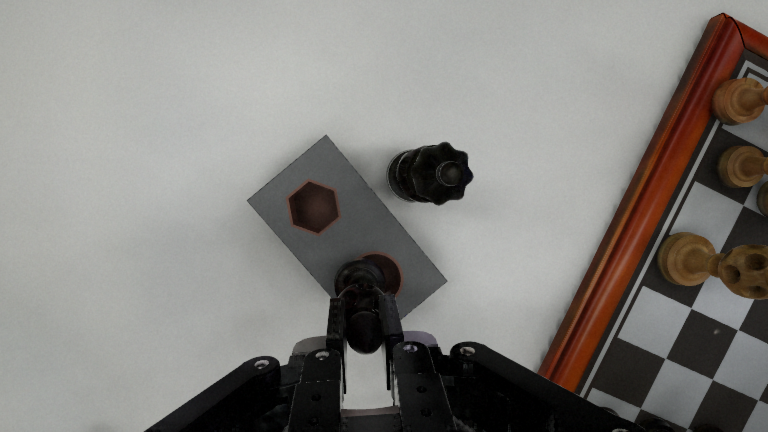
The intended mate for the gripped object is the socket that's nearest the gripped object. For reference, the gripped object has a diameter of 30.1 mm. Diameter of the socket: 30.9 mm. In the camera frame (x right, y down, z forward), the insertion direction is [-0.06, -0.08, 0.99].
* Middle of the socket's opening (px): (375, 279)
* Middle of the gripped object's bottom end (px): (360, 282)
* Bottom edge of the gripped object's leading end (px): (360, 307)
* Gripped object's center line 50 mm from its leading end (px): (361, 314)
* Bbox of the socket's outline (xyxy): [349, 254, 400, 304]
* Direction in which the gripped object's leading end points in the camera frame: [-0.07, -0.14, 0.99]
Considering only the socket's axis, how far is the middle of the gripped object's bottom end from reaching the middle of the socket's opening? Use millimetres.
Can't tell exactly from nearly end-on: probably 0 to 23 mm. A look from the side would help.
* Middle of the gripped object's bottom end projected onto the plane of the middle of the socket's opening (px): (360, 280)
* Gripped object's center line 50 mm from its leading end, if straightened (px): (360, 309)
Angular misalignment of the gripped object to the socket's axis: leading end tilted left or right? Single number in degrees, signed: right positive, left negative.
-0.3
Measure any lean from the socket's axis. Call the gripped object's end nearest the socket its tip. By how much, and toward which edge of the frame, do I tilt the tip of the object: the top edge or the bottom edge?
2.9° toward the bottom edge
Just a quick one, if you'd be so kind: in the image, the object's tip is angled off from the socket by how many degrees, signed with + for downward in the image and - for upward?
-2.9°
